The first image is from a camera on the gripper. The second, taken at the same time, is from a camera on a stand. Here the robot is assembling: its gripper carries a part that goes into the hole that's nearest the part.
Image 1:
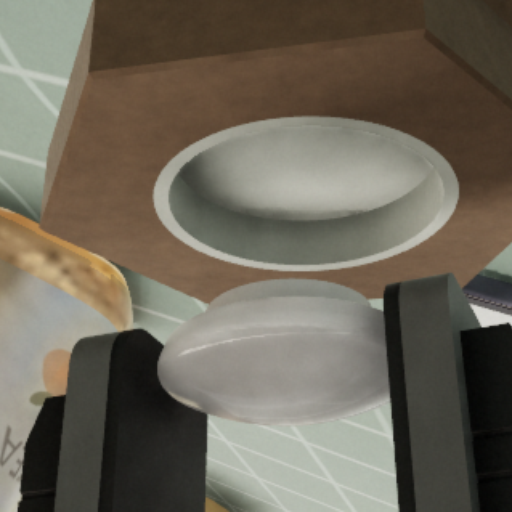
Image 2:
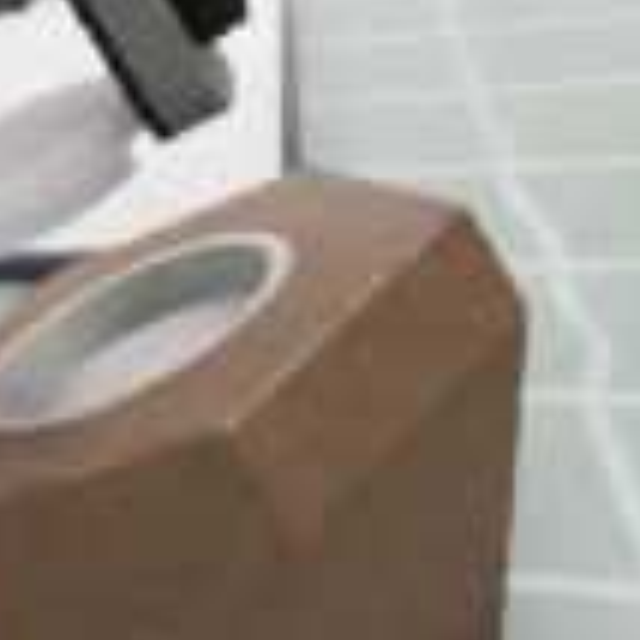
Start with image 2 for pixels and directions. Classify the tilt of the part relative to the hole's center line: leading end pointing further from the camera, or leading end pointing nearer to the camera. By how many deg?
nearer, 1 degree

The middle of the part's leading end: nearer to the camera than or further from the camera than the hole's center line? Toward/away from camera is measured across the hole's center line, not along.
nearer

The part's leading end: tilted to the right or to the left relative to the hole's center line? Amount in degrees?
0 degrees
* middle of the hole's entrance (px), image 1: (306, 202)
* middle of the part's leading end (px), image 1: (289, 314)
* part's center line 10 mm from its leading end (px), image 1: (291, 398)
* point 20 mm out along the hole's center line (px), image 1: (310, 353)
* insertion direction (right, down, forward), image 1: [-0.02, -0.86, 0.51]
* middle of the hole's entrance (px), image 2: (119, 328)
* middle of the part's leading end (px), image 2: (54, 209)
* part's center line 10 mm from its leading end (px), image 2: (4, 131)
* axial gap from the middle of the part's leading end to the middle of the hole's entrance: 15.9 mm
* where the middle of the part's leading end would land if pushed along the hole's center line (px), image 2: (132, 330)
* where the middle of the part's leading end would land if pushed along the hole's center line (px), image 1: (287, 196)
